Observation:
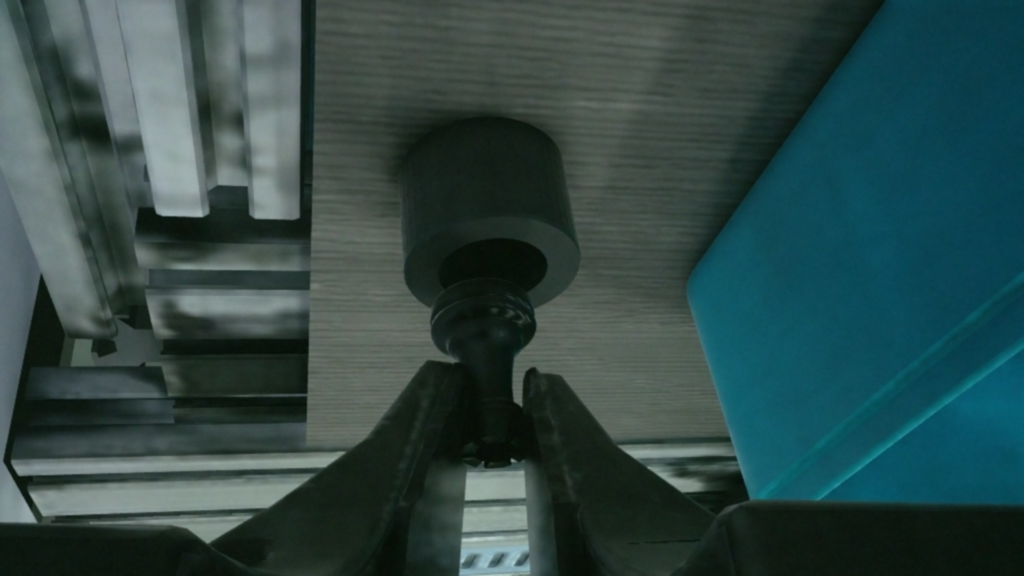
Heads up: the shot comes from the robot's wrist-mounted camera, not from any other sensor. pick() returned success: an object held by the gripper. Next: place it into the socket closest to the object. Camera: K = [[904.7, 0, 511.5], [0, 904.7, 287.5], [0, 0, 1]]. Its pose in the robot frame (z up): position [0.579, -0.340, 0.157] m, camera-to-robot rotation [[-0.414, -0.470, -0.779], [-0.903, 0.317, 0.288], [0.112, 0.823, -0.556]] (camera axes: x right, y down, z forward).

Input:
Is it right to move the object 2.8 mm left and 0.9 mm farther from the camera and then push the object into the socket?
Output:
No. That move goes the wrong way. Tilt the object's rear end 3 deg farther from the camera, pivoting on its leading end. Move the object 2.8 mm right and 0.9 mm farther from the camera. Then slide it straight in.

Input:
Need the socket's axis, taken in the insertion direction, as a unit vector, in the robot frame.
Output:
[0.00, 0.00, -1.00]

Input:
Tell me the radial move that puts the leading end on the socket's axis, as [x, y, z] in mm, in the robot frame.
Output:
[-1.9, -2.2, 0.0]

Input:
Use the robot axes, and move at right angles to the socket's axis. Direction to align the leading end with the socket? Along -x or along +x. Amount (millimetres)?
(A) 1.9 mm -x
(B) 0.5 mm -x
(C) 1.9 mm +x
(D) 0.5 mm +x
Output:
A

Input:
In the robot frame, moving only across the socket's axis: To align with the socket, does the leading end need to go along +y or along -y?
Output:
-y
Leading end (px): (481, 307)
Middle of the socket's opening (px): (493, 271)
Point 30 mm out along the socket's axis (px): (512, 427)
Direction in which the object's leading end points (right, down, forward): [-0.10, -0.80, 0.60]
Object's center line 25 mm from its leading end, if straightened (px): (496, 443)
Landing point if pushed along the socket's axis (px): (477, 270)
